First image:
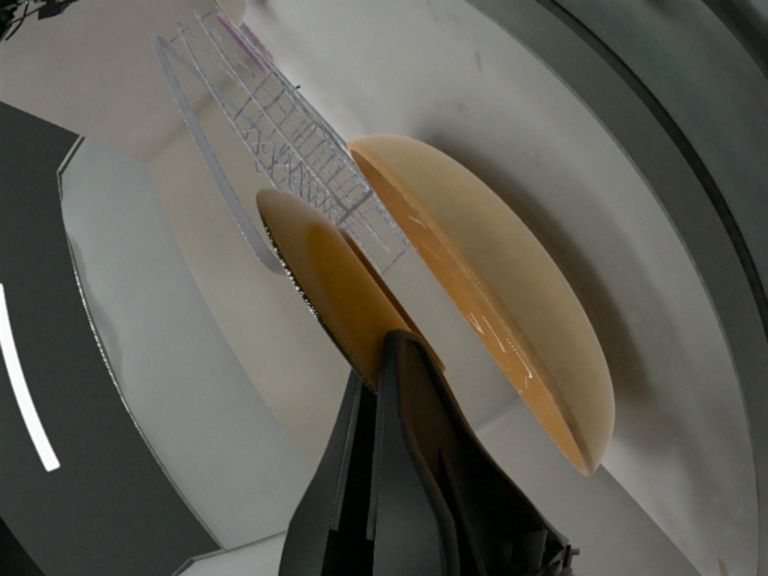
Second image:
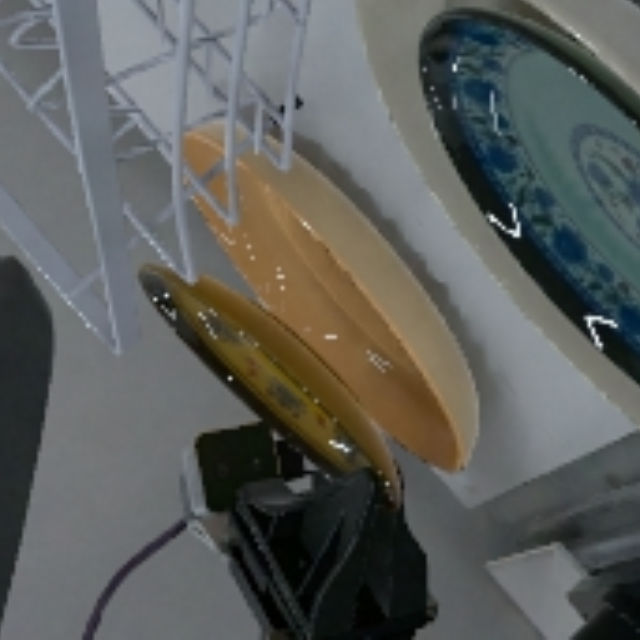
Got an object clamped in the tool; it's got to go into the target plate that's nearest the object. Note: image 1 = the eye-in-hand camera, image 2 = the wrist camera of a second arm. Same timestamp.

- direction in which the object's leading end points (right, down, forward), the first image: [0.81, -0.59, 0.00]
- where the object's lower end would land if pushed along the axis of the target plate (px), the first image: (436, 266)
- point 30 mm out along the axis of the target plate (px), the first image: (419, 344)
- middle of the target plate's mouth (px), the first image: (467, 310)
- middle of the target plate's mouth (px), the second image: (314, 305)
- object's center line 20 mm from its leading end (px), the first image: (360, 322)
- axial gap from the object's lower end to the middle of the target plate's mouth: 24.8 mm
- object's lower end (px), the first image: (394, 297)
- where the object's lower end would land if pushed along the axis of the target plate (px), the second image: (342, 319)
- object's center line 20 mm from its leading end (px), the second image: (265, 392)
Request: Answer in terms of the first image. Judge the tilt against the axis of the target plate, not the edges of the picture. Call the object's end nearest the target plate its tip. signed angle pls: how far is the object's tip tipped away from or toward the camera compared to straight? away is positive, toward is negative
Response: +7°
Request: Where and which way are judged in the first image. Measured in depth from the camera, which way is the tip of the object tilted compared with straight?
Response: Away from the camera
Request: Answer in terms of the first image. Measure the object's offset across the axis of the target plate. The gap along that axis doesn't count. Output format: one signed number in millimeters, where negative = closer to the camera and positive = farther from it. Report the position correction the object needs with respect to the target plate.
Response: 15.1
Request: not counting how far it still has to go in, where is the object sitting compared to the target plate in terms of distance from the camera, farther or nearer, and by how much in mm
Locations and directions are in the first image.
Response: nearer, 15.1 mm
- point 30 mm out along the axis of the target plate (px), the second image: (262, 349)
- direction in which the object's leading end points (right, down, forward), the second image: [0.62, -0.67, 0.42]
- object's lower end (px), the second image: (298, 357)
